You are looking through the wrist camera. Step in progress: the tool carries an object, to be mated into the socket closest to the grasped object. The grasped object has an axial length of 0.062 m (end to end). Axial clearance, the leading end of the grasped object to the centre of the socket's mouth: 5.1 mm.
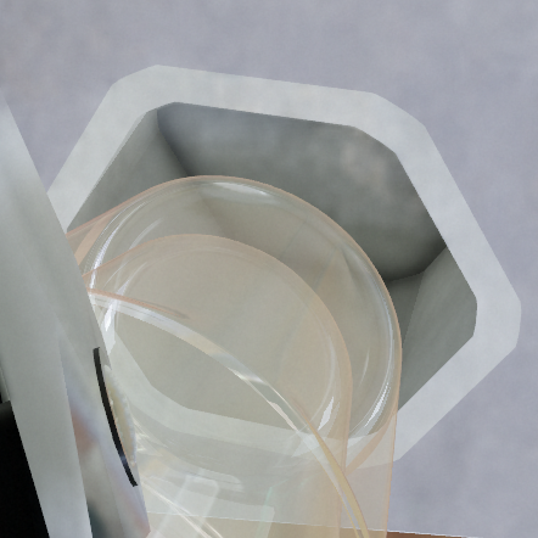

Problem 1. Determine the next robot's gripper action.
Tilt the object's tail end 5° to the right and 10° away from the viewer, pivoting on its leading end. Move the object 0.30 cm toward the viewer. Then push it straight in.
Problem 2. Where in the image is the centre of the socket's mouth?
[262, 280]
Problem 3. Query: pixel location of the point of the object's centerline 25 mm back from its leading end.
[155, 450]
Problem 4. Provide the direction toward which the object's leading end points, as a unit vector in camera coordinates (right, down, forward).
[0.35, -0.34, 0.88]
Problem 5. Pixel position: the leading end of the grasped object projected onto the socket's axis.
[249, 308]
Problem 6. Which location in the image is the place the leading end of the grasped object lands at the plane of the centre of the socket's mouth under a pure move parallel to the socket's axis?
[250, 298]
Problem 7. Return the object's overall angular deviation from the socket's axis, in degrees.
11°
